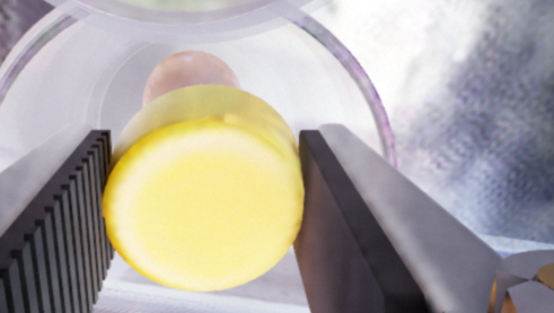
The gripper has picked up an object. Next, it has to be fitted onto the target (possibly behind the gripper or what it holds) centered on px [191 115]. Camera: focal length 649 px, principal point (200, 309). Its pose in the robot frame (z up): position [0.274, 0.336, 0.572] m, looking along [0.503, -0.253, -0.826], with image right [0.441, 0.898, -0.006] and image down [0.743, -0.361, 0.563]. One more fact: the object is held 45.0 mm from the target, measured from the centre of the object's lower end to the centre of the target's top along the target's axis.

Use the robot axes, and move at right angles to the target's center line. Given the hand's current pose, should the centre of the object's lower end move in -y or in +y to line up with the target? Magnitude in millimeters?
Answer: -y, 5 mm
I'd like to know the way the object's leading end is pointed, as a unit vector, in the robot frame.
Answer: [-0.11, 0.05, -0.99]
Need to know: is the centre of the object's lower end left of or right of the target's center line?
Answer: Right
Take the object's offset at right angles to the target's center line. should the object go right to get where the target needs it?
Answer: no
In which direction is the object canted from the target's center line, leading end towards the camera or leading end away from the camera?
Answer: Towards
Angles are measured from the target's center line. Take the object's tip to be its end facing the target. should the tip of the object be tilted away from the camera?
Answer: yes
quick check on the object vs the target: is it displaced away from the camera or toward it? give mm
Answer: toward the camera, 5 mm
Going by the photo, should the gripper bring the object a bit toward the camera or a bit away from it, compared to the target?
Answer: A bit away from the camera, 5 mm.
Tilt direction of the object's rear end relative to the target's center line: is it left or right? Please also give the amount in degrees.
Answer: Right, 0.2°
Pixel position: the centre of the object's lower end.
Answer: (204, 172)
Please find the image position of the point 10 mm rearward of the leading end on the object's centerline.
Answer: (204, 203)
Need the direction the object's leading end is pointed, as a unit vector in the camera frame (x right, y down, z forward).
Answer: [0.01, -0.66, 0.75]
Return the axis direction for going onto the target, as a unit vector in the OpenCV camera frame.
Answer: [0.01, -0.56, 0.83]
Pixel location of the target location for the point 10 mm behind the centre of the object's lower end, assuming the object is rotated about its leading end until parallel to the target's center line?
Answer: (204, 196)
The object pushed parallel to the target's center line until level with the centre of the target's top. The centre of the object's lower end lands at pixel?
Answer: (204, 95)
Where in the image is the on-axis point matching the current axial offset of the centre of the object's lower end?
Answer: (187, 196)
